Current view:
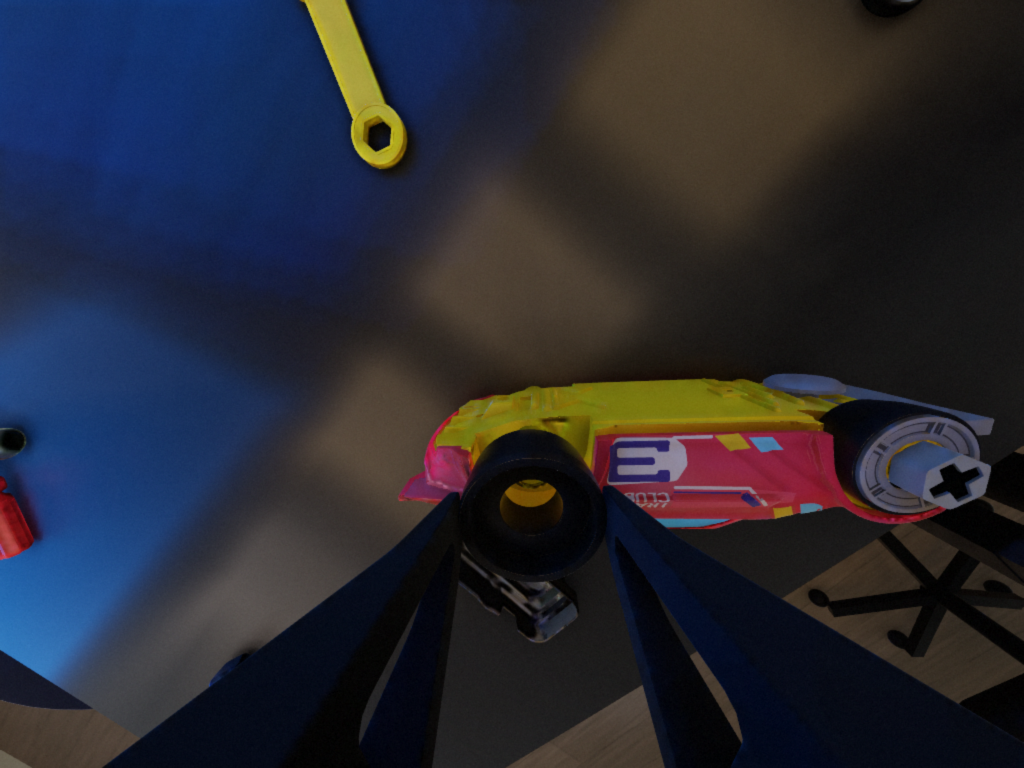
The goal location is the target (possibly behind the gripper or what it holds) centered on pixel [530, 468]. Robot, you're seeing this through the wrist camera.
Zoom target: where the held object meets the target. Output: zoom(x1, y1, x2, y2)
zoom(460, 390, 650, 580)
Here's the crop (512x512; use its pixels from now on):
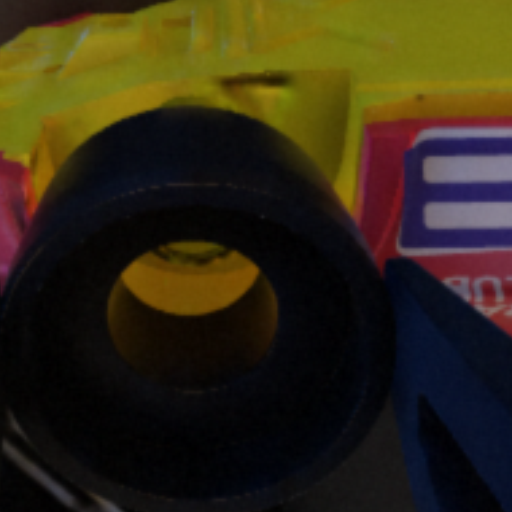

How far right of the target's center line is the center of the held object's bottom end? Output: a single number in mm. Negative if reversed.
0

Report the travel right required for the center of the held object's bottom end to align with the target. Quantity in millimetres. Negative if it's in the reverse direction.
0

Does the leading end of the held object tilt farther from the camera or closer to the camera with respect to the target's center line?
Closer

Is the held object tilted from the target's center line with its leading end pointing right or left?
Left
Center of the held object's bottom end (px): [188, 248]
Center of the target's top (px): [191, 210]
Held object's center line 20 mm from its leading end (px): [193, 343]
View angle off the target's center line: 28.1°
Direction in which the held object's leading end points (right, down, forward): [0.02, -0.26, 0.97]
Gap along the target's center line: 11 mm
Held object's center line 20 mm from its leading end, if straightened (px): [183, 338]
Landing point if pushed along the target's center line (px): [190, 211]
